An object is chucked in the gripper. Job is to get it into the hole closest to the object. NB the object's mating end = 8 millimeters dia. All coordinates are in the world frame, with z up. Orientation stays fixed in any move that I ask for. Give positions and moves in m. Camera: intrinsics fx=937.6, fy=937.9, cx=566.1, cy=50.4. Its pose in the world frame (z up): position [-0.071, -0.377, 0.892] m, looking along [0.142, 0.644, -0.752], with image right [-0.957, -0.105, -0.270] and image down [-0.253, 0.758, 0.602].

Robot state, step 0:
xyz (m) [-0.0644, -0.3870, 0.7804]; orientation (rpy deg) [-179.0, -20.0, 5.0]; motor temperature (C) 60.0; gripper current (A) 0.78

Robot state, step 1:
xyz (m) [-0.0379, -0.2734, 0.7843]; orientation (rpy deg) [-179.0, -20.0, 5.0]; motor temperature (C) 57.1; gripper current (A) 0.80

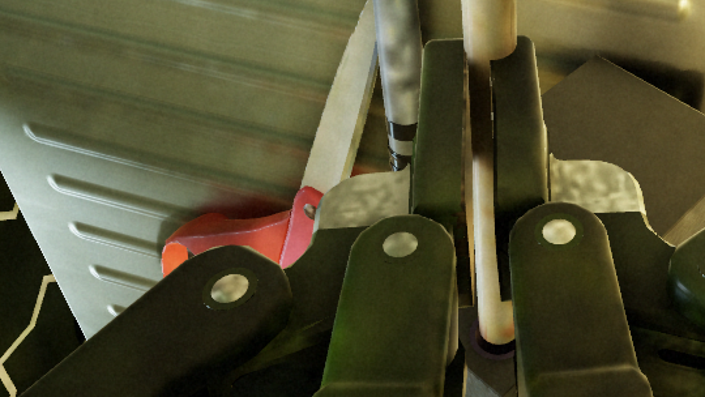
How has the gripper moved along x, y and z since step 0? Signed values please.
[0.0265, 0.1136, 0.0039]
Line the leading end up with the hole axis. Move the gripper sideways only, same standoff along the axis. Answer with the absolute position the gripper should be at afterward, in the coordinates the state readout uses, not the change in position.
[-0.0376, -0.2734, 0.7840]
